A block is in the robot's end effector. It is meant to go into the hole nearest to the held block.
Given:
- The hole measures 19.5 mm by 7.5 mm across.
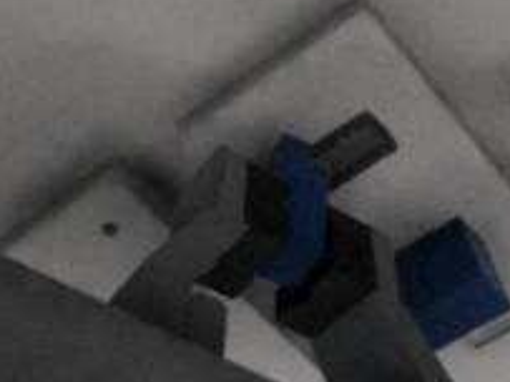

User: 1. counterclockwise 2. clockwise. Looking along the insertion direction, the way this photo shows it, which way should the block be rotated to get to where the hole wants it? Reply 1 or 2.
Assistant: 2
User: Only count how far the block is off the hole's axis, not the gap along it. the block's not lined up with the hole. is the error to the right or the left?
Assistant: to the left
